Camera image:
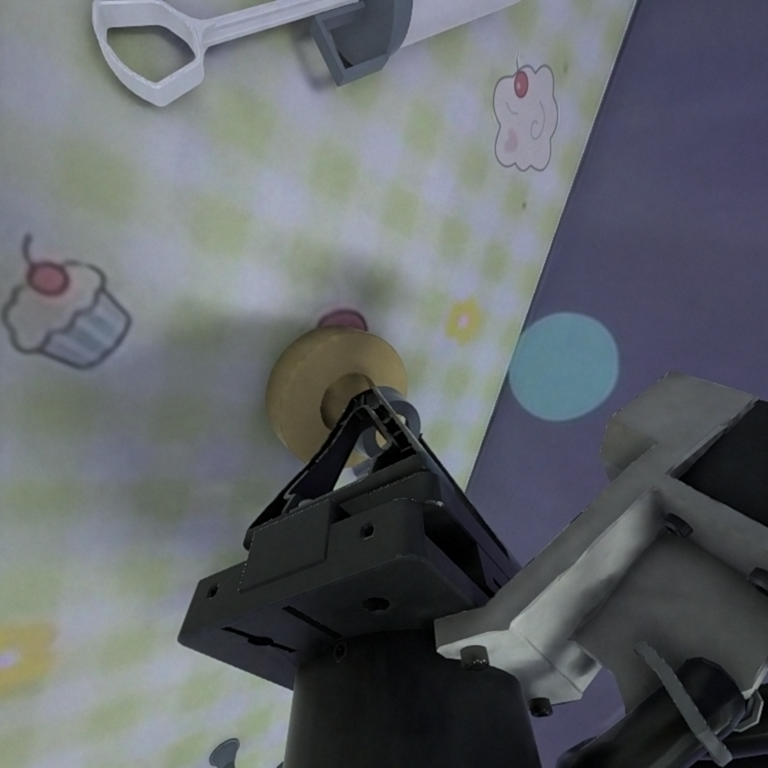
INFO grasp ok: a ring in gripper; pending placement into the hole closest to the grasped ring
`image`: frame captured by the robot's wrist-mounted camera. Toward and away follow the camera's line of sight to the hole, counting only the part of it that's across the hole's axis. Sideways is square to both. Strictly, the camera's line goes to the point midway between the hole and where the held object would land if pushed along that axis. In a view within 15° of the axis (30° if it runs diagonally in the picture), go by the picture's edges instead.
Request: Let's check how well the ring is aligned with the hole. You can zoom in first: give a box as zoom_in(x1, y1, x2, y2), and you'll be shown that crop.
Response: zoom_in(280, 330, 450, 500)
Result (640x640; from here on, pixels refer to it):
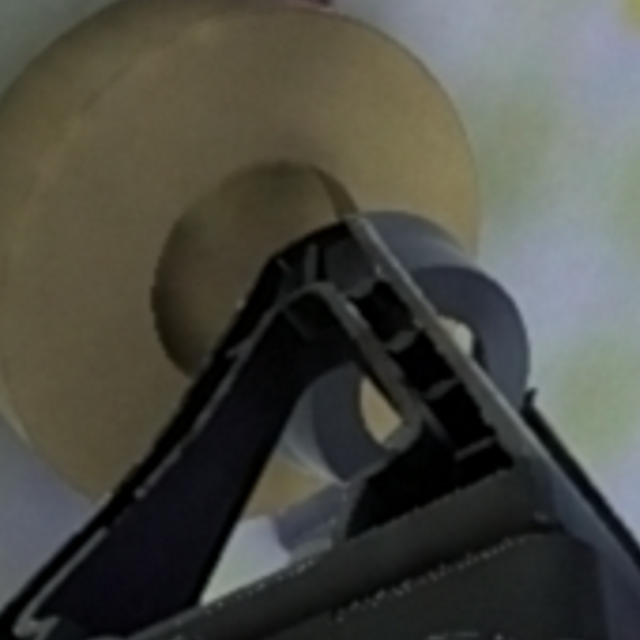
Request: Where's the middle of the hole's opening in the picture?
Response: (264, 278)
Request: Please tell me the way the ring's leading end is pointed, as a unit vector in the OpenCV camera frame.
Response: [-0.48, -0.25, 0.84]
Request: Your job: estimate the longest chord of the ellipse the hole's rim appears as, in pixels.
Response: 247 px
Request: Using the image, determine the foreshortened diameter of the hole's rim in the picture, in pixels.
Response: 198 px
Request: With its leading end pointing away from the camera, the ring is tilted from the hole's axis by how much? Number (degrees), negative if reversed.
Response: 7
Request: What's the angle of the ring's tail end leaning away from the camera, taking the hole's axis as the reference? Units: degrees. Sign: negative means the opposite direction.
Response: -7
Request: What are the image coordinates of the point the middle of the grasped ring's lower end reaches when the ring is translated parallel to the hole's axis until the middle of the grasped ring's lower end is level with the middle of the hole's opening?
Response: (233, 256)
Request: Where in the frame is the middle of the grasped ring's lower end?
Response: (367, 344)
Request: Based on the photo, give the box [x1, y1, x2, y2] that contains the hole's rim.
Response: [151, 160, 367, 393]
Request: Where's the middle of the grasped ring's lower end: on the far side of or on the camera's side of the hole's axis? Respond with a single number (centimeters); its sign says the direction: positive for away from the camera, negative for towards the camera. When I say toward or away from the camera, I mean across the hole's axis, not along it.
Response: -0.71
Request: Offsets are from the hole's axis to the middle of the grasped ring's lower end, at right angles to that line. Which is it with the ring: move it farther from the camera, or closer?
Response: Move it farther from the camera, 7.1 mm.
